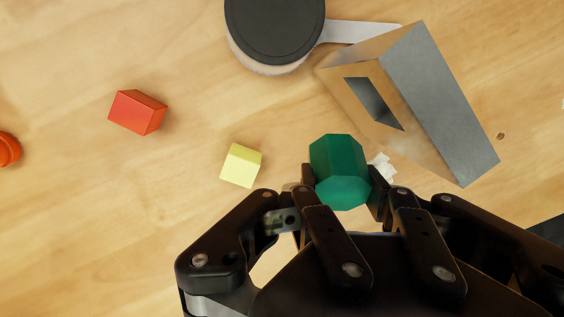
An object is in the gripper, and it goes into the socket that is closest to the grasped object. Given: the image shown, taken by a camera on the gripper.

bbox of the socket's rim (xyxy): [342, 76, 405, 132]
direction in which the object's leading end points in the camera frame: [0.69, -0.48, -0.54]

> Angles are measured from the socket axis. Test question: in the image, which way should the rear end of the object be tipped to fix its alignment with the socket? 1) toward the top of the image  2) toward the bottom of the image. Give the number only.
2

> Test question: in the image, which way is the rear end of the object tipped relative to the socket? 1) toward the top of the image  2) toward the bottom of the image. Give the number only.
1

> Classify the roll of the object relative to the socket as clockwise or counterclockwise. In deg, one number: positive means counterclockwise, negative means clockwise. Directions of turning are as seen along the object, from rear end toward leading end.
-16
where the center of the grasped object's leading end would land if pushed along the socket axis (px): [398, 129]

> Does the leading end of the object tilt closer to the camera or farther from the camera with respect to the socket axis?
closer

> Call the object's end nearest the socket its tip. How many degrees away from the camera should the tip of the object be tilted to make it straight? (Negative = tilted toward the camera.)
24°
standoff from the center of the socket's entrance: 29 mm
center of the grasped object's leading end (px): [360, 159]
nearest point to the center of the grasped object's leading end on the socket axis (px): [336, 131]
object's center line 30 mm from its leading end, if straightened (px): [324, 188]
